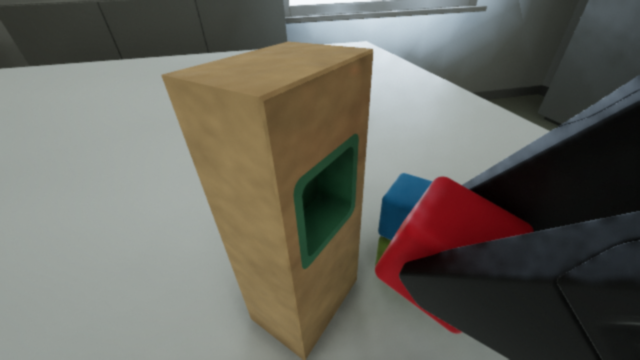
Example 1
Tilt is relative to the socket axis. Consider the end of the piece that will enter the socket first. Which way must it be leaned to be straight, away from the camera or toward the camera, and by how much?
Away from the camera, 12°
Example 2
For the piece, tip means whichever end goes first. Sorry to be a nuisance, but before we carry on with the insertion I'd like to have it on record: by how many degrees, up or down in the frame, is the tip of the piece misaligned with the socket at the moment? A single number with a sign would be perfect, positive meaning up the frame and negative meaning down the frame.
+12°
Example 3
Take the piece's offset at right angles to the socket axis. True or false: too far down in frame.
False
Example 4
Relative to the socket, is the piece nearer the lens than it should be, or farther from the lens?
Nearer
